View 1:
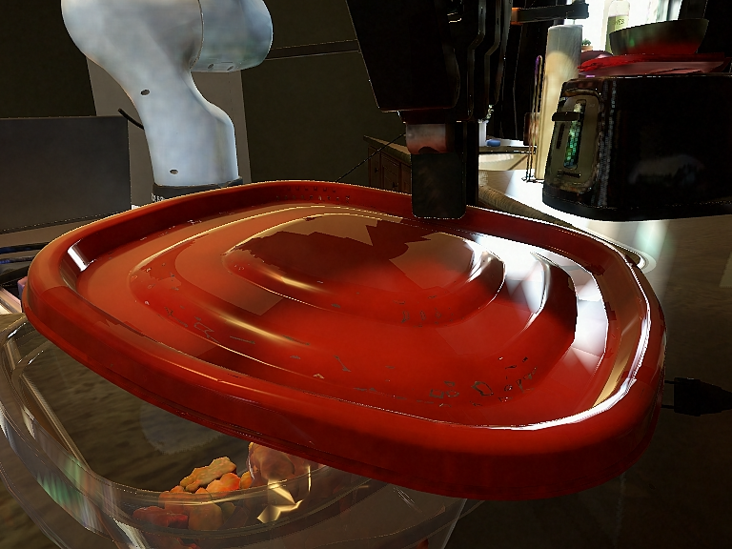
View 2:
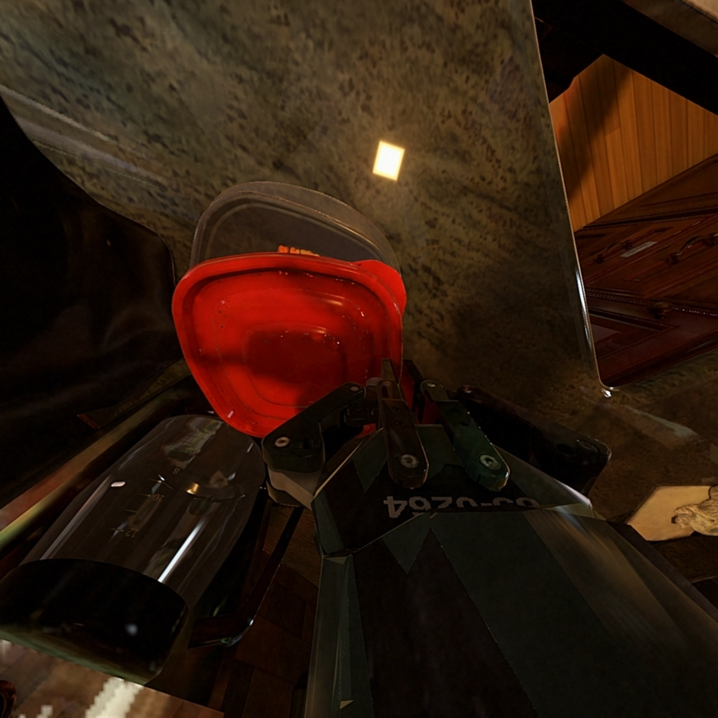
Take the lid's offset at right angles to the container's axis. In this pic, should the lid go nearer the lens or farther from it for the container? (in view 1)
Farther

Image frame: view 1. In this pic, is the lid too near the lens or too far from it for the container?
Too near

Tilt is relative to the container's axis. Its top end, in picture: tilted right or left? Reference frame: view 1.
right

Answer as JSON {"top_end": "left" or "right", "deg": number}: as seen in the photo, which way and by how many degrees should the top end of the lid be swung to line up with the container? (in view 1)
{"top_end": "left", "deg": 6}

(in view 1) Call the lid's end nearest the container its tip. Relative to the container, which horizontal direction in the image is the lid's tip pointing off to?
Left

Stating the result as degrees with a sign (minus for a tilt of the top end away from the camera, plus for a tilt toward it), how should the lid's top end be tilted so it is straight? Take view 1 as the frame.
-5°

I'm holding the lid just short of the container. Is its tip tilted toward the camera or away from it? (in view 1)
Away from the camera.

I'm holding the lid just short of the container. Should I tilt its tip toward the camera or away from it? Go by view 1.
Toward the camera.

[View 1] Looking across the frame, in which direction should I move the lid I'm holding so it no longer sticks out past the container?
To the left.

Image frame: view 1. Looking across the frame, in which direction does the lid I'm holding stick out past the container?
To the right.
